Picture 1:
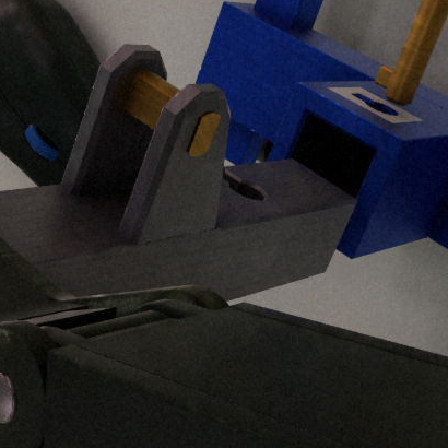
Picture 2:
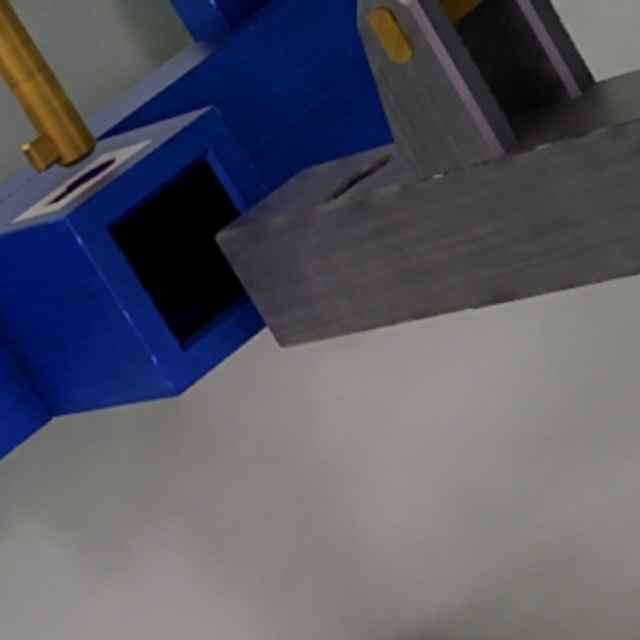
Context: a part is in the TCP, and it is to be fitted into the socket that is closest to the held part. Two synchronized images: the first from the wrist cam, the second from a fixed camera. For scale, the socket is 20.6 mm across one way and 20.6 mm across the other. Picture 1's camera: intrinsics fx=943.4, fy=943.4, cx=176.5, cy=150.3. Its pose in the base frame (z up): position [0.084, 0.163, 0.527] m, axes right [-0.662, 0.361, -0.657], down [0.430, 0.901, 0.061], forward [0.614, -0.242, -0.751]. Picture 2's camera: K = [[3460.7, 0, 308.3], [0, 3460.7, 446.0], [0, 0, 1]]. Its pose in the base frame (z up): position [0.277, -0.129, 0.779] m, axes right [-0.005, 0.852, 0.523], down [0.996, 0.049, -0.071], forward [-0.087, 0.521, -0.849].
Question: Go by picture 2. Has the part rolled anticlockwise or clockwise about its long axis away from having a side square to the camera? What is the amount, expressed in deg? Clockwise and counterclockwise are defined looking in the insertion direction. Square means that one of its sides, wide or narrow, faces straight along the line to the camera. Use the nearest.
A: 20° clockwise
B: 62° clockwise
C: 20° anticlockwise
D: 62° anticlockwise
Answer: C
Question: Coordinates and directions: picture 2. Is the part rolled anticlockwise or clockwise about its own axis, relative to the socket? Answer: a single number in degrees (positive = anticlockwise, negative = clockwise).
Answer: -1
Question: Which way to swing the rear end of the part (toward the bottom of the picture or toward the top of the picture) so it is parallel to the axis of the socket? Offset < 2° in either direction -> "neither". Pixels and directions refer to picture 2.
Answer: neither
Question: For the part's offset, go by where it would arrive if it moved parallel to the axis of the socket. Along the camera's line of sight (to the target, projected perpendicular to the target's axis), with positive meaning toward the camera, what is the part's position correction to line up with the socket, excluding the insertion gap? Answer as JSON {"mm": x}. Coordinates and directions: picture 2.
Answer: {"mm": 9.0}
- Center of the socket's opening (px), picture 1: (323, 169)
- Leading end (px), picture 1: (308, 215)
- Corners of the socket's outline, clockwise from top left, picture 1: (306, 110), (376, 150), (342, 229), (275, 186)
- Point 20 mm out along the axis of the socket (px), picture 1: (276, 176)
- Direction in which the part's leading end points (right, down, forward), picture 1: [0.64, -0.06, 0.76]
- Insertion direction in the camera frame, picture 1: [0.66, -0.06, 0.75]
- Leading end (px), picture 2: (291, 259)
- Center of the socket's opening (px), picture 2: (196, 249)
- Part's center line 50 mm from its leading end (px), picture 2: (483, 210)
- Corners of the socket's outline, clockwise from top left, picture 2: (109, 227), (209, 152), (282, 270), (184, 347)
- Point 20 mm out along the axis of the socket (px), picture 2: (265, 233)
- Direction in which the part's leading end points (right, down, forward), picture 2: [-0.53, 0.09, 0.85]
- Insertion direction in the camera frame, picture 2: [-0.52, 0.07, 0.85]
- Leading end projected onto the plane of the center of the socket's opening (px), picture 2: (253, 267)
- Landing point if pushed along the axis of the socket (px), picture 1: (334, 209)
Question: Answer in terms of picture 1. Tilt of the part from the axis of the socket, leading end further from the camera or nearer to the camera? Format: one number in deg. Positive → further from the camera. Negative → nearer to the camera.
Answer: 1
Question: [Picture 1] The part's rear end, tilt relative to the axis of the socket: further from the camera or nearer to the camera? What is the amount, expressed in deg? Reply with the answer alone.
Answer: Nearer, 1°
